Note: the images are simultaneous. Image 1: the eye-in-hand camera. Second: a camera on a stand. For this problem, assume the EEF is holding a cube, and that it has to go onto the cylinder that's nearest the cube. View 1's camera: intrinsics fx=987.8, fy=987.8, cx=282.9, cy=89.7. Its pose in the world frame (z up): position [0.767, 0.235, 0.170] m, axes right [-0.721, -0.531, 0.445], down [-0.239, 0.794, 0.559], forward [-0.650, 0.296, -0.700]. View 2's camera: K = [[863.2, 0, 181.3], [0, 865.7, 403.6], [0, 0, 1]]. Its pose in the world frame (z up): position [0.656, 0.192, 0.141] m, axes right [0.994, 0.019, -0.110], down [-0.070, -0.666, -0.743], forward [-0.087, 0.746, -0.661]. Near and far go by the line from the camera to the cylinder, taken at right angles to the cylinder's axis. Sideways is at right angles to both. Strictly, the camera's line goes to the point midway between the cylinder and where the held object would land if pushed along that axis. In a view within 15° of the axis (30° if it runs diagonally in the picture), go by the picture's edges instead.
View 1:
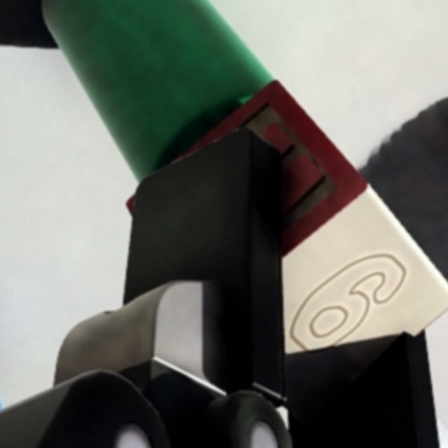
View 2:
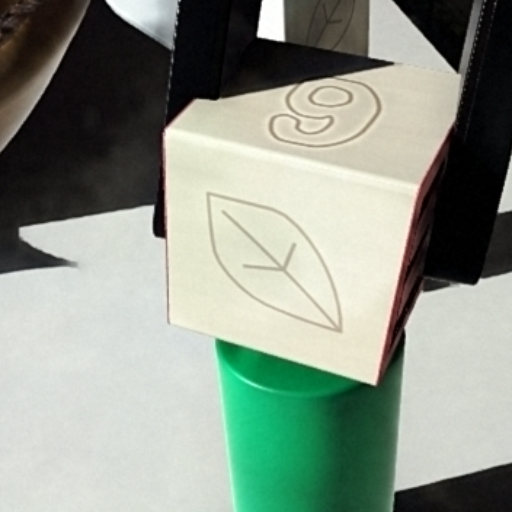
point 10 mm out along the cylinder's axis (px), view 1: (259, 206)
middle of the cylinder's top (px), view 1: (233, 167)
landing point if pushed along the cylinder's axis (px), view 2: (305, 329)
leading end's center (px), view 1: (251, 193)
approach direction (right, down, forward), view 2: [0.11, 0.74, 0.66]
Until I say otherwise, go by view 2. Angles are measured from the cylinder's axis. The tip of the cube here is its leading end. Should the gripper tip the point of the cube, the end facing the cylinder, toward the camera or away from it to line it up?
Toward the camera
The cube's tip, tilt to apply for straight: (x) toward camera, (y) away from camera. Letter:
x
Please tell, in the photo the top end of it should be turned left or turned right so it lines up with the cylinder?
left
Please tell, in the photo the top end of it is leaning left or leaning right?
right
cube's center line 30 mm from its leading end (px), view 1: (334, 314)
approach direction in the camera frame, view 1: [-0.45, -0.56, 0.70]
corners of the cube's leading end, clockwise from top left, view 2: (245, 218), (433, 266), (379, 391), (167, 326)
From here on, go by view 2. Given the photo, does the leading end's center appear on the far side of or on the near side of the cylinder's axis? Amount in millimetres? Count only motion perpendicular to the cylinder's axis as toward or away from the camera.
0 mm
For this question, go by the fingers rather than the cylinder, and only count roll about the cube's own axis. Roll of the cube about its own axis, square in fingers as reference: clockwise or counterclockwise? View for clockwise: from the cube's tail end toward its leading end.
clockwise
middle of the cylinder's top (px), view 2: (309, 329)
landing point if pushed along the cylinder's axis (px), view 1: (235, 169)
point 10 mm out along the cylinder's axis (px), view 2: (308, 274)
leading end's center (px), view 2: (305, 295)
